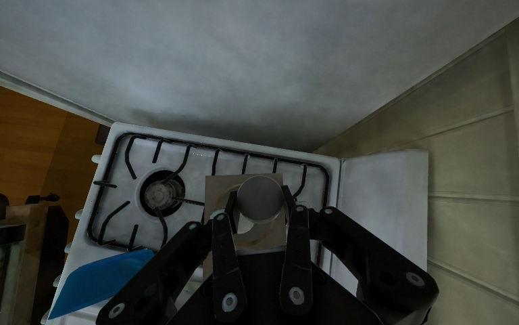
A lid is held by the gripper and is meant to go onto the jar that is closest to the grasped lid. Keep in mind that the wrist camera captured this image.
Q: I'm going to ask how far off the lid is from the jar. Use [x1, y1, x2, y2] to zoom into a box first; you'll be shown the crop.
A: [180, 130, 300, 250]
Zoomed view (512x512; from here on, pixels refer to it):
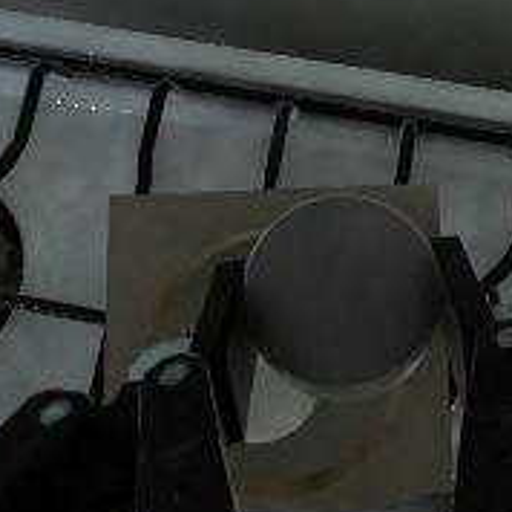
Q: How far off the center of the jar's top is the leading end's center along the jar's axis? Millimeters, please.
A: Unclear from nearly end-on: probably 30 to 50 mm. A look from the side would help.
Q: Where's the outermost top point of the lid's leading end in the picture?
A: [344, 214]
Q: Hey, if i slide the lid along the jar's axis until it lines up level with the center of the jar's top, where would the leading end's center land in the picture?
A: [345, 290]
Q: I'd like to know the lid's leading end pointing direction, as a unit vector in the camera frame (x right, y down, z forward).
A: [0.05, 0.49, 0.87]
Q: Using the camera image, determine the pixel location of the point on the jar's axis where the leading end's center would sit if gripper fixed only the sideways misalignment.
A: [233, 400]
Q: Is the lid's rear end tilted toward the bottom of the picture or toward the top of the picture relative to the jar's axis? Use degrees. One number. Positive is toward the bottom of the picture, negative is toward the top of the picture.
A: -21
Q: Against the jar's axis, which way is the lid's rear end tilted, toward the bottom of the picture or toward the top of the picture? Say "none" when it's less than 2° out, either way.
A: up
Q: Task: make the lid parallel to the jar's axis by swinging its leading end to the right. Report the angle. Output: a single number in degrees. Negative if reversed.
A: -2
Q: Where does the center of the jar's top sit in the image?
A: [254, 371]
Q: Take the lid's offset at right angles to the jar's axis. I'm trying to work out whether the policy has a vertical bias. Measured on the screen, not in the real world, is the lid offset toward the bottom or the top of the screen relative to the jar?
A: Top
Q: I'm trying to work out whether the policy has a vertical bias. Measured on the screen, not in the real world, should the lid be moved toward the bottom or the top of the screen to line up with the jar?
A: Bottom
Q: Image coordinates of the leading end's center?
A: [343, 301]
